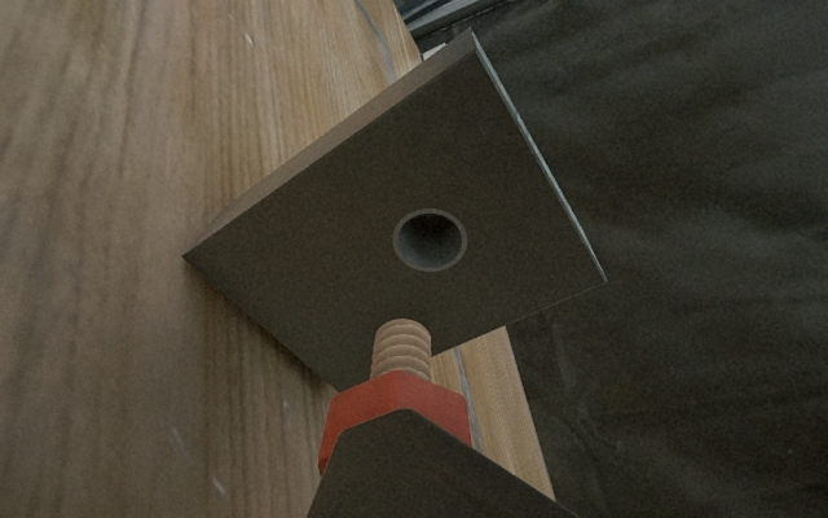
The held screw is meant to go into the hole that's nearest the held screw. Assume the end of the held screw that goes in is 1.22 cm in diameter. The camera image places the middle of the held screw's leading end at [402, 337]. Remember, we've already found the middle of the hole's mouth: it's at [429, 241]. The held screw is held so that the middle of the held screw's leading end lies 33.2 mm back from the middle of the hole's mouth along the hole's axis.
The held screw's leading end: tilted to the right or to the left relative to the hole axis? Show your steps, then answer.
Leading end at [402, 337]
10 mm back along its center line: [401, 371]
If it were straight, that would be at [398, 373]
The difference has a component of 2.3 px to the right
At about 5.0 px/mm, that's 2.3 / 5.0 = 0.5 mm
Its tail end leans asin(0.5 / 10) = 3° that way, so its leading end points to the left
Answer: Left
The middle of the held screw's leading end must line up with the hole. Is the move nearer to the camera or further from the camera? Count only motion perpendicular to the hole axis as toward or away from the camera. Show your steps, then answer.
Leading end at [402, 337], hole at [429, 241]
Gap along the axis ≈ 33.2 mm
Pushed straight in, it lands at [412, 252]
Its miss has a component of 12.2 px further from the camera
Scale that way ≈ 3.0 px/mm
Offset = 12.2 / 3.0 = 4.1 mm
Answer: Nearer
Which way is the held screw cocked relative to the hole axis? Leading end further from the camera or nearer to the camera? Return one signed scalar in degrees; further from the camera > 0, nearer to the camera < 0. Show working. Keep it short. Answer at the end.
Leading end at [402, 337]
10 mm back along its center line: [401, 371]
If it were straight, that would be at [398, 373]
The difference has a component of 1.9 px nearer to the camera
At about 3.34 px/mm, that's 1.9 / 3.34 = 0.6 mm
Its tail end leans asin(0.6 / 10) = 3° that way, so its leading end points further from the camera
Answer: 3
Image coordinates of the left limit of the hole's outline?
[397, 239]
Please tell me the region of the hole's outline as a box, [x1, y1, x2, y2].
[397, 213, 461, 267]
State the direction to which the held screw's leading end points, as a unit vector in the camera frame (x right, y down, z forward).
[0.01, -0.53, 0.85]
